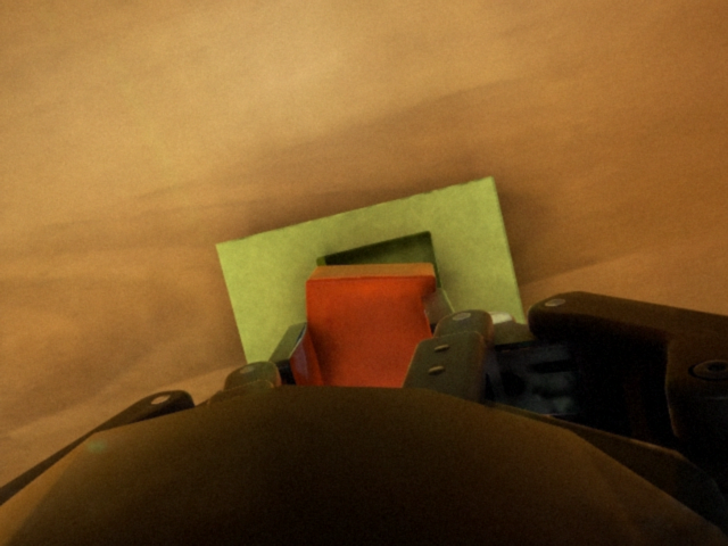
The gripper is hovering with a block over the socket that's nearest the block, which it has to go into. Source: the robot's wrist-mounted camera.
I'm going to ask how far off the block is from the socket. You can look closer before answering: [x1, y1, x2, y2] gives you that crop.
[210, 170, 490, 450]
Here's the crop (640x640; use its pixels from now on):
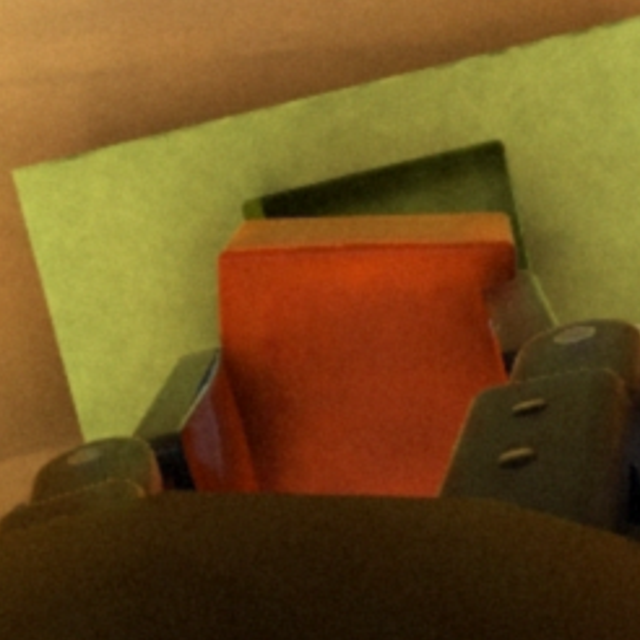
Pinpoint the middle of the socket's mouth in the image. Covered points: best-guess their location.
(400, 298)
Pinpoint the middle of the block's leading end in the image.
(377, 342)
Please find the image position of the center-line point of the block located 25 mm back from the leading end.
(371, 387)
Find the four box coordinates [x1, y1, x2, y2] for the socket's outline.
[238, 137, 562, 452]
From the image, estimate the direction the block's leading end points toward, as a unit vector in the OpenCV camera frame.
[0.05, -0.15, 0.99]
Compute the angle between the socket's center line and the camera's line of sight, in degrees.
9.6°
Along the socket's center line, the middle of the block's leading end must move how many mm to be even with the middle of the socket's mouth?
Unclear from nearly end-on: roughly 0 to 16 mm. A look from the side would help.
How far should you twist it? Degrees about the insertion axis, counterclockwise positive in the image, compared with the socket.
+12.2
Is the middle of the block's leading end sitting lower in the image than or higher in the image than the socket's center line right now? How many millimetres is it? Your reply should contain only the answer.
lower, 6.1 mm
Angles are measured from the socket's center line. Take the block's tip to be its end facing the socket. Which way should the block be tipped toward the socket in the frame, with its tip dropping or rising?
dropping
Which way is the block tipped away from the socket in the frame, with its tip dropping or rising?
rising
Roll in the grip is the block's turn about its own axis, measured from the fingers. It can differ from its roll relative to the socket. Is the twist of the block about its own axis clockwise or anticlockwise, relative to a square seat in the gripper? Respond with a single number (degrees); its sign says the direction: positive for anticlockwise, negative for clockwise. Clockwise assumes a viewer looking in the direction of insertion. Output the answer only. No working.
-13.2
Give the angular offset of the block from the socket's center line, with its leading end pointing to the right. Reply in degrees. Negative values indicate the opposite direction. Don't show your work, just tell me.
-2.0
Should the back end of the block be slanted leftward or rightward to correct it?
It should be slanted leftward.
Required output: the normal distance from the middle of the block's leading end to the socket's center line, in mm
6.9 mm
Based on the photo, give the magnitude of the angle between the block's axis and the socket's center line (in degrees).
2.7°
